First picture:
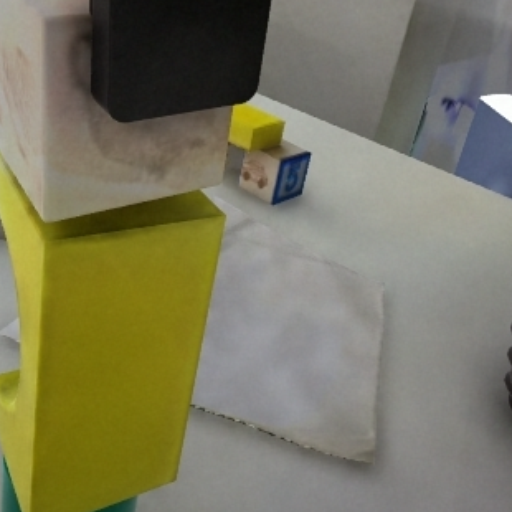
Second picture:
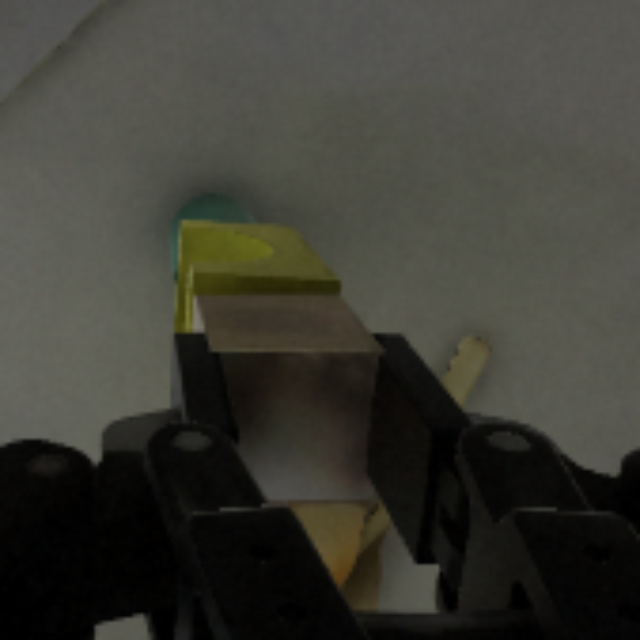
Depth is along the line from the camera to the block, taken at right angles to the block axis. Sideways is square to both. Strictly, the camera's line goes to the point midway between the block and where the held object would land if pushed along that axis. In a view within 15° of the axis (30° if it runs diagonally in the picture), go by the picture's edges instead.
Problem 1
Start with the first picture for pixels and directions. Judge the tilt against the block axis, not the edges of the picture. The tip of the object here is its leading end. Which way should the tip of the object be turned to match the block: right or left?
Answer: Left
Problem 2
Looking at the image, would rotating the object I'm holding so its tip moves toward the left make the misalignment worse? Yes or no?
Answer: No
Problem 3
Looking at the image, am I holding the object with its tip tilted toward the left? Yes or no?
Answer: No
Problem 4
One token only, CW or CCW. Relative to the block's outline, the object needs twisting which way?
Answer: CW
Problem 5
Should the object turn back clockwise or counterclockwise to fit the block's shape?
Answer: clockwise
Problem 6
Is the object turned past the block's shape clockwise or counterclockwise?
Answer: counterclockwise
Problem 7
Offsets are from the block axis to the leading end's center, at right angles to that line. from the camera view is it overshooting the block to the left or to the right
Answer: to the left
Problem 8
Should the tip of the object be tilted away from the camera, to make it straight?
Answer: No
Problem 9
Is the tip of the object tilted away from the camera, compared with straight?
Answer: Yes
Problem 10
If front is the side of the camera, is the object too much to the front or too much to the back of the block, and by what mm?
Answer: Too much to the front, 0.9 mm.
